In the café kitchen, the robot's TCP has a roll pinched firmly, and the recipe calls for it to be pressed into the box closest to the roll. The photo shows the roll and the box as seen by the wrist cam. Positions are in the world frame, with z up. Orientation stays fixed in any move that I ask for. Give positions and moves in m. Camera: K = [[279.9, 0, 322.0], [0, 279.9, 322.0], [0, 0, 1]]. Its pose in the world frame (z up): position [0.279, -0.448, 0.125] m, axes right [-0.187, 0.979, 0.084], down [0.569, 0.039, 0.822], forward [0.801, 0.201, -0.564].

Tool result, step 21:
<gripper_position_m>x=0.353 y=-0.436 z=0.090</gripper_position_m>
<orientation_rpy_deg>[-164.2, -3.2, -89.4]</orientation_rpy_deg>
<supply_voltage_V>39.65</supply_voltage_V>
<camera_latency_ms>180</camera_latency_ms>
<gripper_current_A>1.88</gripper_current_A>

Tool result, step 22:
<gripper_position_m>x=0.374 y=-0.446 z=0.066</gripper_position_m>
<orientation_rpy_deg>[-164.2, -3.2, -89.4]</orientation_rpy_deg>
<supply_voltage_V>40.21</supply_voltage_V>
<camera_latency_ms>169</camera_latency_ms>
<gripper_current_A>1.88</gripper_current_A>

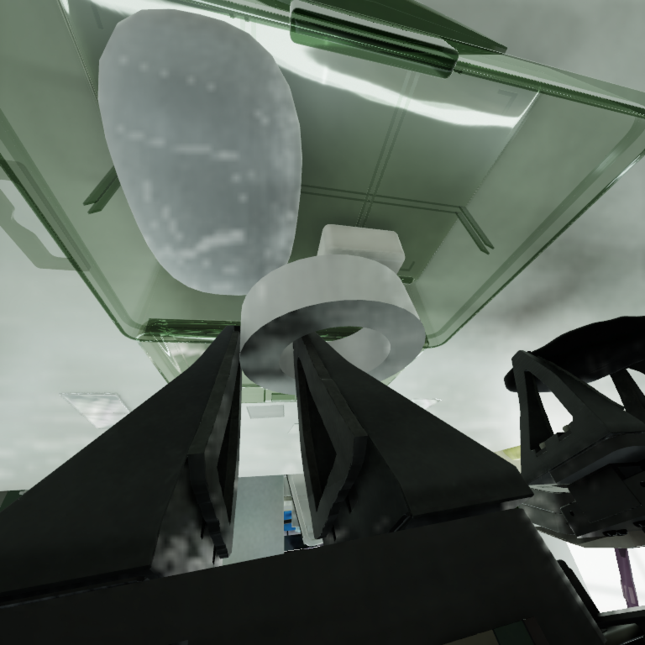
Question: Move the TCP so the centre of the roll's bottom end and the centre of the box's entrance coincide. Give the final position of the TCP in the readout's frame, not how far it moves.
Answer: x=0.350 y=-0.452 z=0.061
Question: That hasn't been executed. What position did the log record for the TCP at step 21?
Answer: x=0.353 y=-0.436 z=0.090
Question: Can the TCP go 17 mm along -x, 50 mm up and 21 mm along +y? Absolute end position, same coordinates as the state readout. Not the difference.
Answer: x=0.357 y=-0.425 z=0.116
